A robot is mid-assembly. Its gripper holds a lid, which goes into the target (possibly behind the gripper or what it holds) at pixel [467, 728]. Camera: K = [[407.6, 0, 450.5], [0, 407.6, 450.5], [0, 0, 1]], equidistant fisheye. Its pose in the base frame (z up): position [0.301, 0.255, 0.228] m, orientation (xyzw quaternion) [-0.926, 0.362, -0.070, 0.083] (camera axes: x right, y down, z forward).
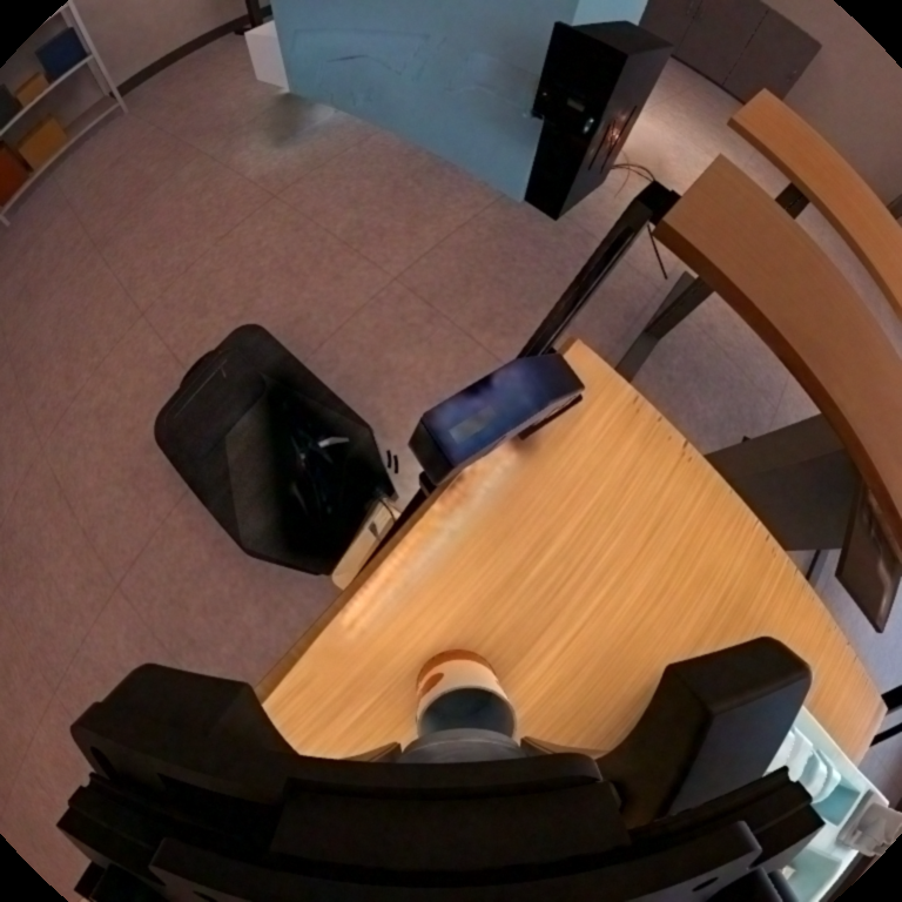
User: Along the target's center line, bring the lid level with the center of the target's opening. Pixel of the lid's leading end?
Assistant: (452, 713)
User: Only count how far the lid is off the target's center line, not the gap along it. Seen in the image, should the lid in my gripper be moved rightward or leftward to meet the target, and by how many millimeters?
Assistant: Rightward, 5 mm
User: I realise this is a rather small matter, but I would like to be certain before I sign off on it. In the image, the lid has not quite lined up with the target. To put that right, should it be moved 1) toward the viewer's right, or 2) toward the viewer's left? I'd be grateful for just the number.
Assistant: 1
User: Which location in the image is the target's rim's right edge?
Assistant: (514, 718)
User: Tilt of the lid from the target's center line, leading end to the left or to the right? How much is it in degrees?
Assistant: Right, 6.9°
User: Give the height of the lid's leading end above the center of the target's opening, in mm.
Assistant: 41 mm
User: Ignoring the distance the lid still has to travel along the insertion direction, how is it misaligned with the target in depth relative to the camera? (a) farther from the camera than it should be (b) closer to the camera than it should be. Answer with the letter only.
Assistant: b
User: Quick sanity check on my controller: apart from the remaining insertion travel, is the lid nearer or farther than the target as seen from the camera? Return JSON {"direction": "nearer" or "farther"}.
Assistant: {"direction": "nearer"}
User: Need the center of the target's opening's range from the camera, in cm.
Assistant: 19.4 cm
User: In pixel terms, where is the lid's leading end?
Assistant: (461, 759)
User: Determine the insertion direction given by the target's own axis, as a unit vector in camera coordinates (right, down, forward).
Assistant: [-0.07, 0.20, 0.98]
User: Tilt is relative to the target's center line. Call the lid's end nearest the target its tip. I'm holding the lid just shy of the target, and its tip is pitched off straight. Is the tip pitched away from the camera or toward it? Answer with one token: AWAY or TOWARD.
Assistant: TOWARD
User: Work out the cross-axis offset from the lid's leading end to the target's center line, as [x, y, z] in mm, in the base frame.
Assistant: [-0.9, -10.6, 0.0]
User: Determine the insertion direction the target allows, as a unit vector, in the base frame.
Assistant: [0.00, 0.00, -1.00]
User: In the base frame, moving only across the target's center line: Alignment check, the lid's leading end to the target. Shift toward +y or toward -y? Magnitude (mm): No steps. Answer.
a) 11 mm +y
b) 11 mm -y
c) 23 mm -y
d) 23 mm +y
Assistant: b
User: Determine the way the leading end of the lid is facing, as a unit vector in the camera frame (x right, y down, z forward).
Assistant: [-0.02, -0.26, 0.97]
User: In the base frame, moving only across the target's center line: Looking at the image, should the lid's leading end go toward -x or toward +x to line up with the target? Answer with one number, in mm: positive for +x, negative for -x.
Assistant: -1
